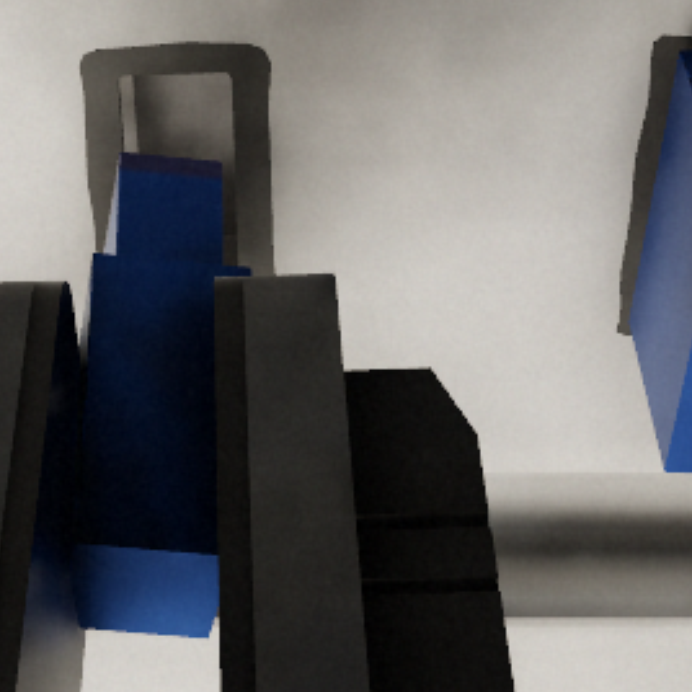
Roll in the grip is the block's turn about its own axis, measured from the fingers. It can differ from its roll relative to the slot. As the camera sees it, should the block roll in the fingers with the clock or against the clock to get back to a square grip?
against the clock
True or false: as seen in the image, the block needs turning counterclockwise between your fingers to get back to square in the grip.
True
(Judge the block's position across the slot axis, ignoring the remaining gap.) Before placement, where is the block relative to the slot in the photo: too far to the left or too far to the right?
It's too far to the left.
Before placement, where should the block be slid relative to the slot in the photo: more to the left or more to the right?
It should be slid more to the right.
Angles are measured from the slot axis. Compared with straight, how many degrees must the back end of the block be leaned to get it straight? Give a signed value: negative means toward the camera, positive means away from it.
-14°
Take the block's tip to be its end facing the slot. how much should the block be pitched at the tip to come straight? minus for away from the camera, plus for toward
-14°
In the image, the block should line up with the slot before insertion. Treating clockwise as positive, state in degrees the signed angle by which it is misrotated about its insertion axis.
+11°
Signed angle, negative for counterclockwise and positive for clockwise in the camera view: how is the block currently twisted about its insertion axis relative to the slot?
11°
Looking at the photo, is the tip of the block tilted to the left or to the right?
To the left.
